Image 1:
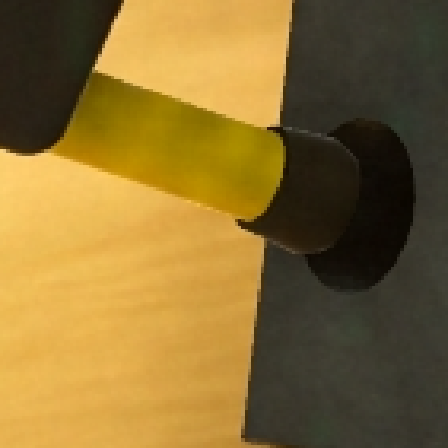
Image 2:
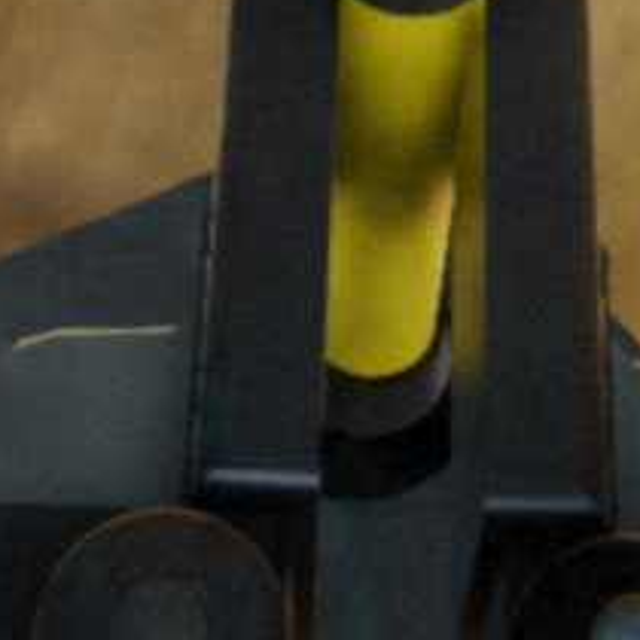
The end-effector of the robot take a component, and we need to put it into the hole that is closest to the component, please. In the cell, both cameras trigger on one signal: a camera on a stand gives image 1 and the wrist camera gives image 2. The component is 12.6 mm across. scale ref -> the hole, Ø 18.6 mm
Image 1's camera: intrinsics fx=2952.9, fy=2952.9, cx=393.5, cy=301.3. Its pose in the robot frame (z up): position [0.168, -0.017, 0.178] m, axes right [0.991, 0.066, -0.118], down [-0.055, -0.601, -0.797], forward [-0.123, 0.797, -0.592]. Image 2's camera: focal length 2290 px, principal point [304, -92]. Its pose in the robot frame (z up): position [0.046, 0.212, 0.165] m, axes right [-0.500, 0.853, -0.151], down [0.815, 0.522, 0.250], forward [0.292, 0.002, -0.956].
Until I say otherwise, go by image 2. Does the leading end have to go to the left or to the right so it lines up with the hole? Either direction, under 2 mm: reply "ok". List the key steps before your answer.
Leading end at [365, 370], hole at [365, 391]
Gap along the axis ≈ 3.0 mm
Pushed straight in, it lands at [371, 389]
Its miss has a component of 6.2 px to the right
Scale that way ≈ 12.83 px/mm
Offset = 6.2 / 12.83 = 0.5 mm
Answer: ok
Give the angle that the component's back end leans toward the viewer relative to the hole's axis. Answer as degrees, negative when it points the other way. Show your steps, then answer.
Leading end at [365, 370]
30 mm back along its center line: [386, 172]
If it were straight, that would be at [283, 141]
The difference has a component of 55.5 px toward the viewer
At about 11.87 px/mm, that's 55.5 / 11.87 = 4.7 mm
Its back end leans asin(4.7 / 30) = 9° that way, so its leading end points away from the viewer
Answer: 9
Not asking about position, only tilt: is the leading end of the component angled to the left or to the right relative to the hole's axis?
Left
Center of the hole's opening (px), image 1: [355, 205]
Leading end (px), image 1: [331, 201]
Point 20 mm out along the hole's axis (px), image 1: [206, 182]
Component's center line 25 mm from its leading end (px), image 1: [124, 130]
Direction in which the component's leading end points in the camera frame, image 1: [0.82, 0.27, 0.50]
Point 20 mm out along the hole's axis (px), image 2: [314, 249]
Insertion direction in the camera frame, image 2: [0.20, 0.66, 0.72]
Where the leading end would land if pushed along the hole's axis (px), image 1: [352, 204]
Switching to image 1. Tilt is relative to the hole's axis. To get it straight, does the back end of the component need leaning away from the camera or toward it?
Toward the camera
